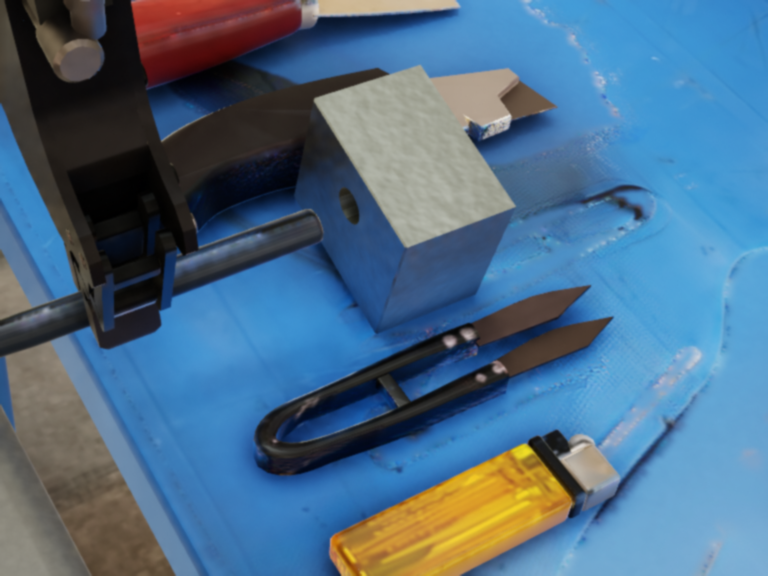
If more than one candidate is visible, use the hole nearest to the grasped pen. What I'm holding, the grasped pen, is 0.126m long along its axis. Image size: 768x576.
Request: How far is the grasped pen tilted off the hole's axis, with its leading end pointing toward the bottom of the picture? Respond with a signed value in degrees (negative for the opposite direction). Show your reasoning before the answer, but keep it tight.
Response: Leading end at (318, 224)
50 mm back along its center line: (155, 283)
If it were straight, that would be at (159, 281)
The difference has a component of 0.5 px toward the bottom of the picture
At about 3.6 px/mm, that's 0.5 / 3.6 = 0.1 mm
Its tail end leans asin(0.1 / 50) = 0° that way
Answer: 0
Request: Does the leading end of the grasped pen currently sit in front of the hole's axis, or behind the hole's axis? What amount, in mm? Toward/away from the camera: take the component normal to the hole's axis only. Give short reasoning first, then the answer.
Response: Leading end at (318, 224), hole at (349, 206)
Gap along the axis ≈ 14.1 mm
Pushed straight in, it lands at (360, 209)
Its miss has a component of 9.8 px toward the viewer
Scale that way ≈ 1.29 px/mm
Offset = 9.8 / 1.29 = 7.6 mm
Answer: 7.6 mm in front
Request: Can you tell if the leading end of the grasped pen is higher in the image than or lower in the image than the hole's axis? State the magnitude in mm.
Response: 2.0 mm lower
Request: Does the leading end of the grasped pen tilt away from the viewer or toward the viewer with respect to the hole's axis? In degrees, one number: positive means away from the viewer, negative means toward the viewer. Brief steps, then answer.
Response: If it were straight, the grasped pen would be seen about 69° from end-on
It's seen about 77° from end-on
Its tail end leans 77 - 69 = 8° away from the viewer, so its leading end points toward the viewer
Answer: -8
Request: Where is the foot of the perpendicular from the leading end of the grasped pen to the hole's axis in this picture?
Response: (307, 221)
